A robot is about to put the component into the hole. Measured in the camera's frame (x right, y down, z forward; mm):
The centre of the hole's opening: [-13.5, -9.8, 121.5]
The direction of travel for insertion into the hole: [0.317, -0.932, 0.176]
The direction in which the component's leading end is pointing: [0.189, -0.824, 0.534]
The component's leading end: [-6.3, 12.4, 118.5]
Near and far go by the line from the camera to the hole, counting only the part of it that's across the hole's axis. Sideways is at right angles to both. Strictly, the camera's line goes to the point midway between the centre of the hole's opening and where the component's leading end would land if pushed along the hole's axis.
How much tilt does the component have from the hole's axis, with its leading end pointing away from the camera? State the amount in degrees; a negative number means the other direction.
23

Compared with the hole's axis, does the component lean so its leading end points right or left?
left

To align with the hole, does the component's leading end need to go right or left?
left
